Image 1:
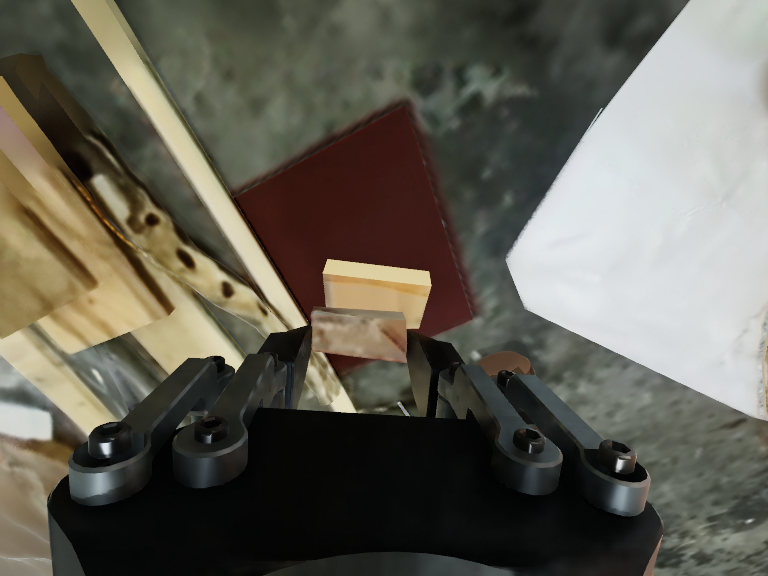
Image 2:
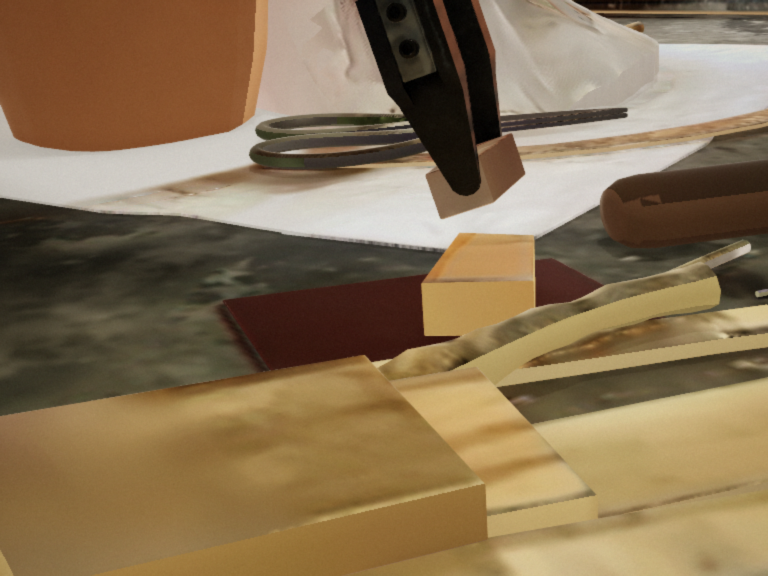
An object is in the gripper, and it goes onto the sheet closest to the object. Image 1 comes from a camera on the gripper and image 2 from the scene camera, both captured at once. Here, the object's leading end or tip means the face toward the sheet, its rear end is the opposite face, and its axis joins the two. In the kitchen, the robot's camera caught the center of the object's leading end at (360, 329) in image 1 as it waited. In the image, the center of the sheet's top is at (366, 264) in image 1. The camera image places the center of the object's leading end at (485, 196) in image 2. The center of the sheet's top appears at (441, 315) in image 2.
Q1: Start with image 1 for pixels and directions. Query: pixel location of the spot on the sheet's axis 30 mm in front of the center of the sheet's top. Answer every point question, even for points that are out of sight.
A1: (362, 292)
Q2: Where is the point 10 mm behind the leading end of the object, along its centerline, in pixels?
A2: (360, 336)
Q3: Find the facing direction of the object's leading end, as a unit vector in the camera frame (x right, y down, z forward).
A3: [-0.07, -0.20, 0.98]
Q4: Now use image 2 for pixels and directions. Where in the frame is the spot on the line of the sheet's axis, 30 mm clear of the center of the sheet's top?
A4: (436, 221)
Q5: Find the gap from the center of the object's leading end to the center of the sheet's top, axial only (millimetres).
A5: 38 mm
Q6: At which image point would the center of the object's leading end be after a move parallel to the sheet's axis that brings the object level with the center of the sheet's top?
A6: (490, 316)
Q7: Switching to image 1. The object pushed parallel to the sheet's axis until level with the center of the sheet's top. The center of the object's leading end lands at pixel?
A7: (365, 289)
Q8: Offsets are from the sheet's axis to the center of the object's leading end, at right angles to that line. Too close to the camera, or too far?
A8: Too far.
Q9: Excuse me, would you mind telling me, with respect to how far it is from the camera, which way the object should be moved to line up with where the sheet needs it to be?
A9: Nearer the camera
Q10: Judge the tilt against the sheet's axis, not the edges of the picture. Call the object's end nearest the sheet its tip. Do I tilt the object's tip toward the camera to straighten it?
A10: Yes.
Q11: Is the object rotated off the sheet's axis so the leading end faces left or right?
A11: Left
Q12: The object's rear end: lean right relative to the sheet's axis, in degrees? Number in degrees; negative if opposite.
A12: 3
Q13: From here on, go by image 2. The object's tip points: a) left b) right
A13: b
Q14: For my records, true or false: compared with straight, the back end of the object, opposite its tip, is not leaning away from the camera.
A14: False
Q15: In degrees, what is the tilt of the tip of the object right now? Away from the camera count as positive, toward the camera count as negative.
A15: -7°
